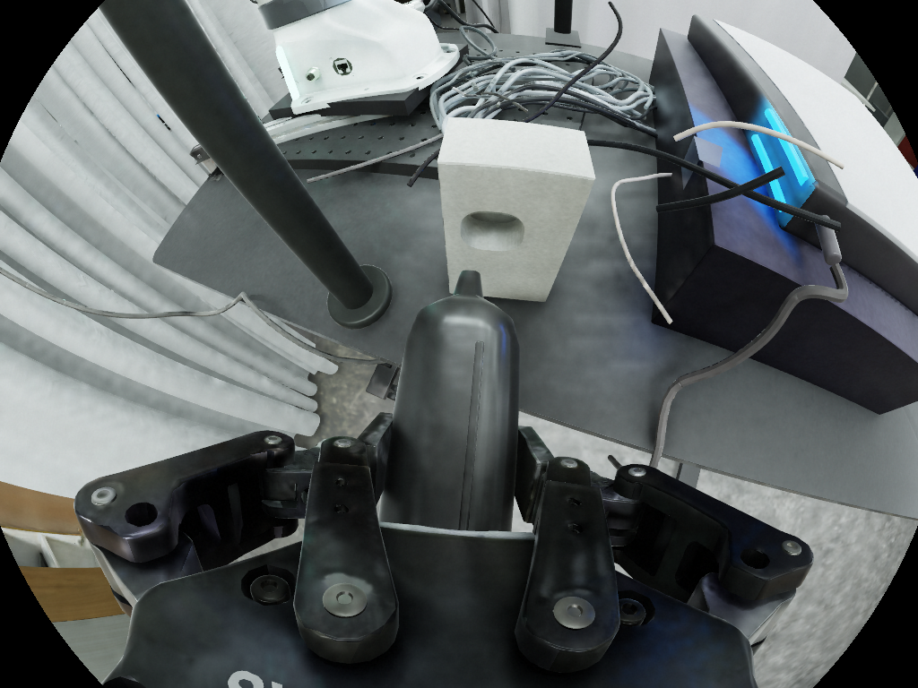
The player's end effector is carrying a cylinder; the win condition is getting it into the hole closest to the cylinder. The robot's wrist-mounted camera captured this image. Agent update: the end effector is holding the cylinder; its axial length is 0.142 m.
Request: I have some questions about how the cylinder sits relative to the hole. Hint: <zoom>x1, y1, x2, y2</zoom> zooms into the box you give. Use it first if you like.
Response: <zoom>290, 160, 670, 540</zoom>
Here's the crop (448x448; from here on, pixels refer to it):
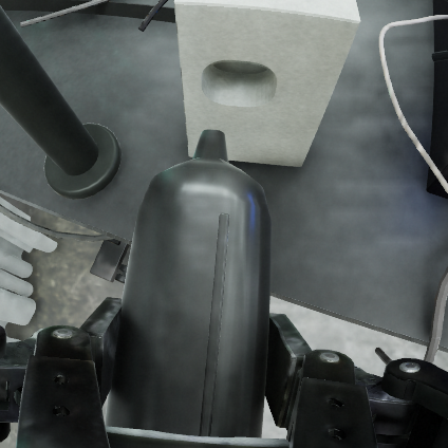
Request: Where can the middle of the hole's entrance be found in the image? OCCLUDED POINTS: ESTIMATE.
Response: (238, 85)
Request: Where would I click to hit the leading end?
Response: (212, 136)
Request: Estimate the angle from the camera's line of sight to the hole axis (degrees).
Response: 50 degrees
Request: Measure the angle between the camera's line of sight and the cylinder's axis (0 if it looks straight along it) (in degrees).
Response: 55 degrees
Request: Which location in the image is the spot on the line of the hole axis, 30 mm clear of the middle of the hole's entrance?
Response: (234, 143)
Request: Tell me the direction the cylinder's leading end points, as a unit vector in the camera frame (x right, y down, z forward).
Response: [0.09, -0.91, 0.39]
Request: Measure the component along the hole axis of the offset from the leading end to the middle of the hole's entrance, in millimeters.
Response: 29 mm
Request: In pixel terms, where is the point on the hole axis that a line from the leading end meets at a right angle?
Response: (234, 141)
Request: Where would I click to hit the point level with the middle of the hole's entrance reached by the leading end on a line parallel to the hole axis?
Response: (219, 79)
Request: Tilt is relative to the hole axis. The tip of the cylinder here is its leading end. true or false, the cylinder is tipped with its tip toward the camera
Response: false
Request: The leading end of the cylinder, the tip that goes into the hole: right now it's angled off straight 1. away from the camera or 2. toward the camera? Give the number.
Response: 1
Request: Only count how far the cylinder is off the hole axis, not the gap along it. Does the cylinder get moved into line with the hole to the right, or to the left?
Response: right
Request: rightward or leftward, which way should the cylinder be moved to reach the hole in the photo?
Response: rightward
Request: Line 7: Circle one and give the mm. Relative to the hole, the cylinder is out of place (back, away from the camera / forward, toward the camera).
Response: Forward, toward the camera, 2 mm
